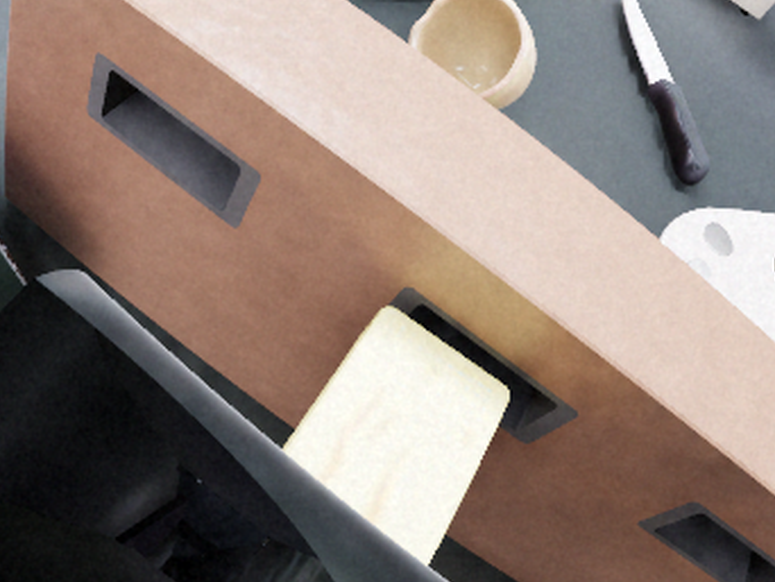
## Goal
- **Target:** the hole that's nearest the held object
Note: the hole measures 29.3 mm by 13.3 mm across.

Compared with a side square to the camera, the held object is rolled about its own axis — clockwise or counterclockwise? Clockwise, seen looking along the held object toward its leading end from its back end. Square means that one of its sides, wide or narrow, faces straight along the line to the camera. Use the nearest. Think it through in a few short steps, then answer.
Across its leading end, its midline runs from (377, 314) to (500, 401)
Square to the camera, that would run from (373, 320) to (506, 395)
So it's rolled about 10° clockwise
Answer: clockwise
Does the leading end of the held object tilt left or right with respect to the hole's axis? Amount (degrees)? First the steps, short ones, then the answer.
Leading end at (439, 358)
20 mm back along its center line: (385, 452)
If it were straight, that would be at (385, 452)
The difference has a component of 0.6 px left
At about 6.72 px/mm, that's 0.6 / 6.72 = 0.1 mm
Its back end leans asin(0.1 / 20) = 0° that way
Answer: 0 degrees
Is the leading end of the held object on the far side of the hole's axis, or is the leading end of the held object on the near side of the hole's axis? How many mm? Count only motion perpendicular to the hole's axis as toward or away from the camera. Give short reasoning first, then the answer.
Leading end at (439, 358), hole at (471, 371)
Gap along the axis ≈ 2.9 mm
Pushed straight in, it lands at (446, 345)
Its miss has a component of 10.8 px to the near side
Scale that way ≈ 3.57 px/mm
Offset = 10.8 / 3.57 = 3.0 mm
Answer: 3.0 mm to the near side
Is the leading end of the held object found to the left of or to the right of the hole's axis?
left
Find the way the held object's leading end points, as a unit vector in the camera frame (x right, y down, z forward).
[0.47, -0.61, 0.64]
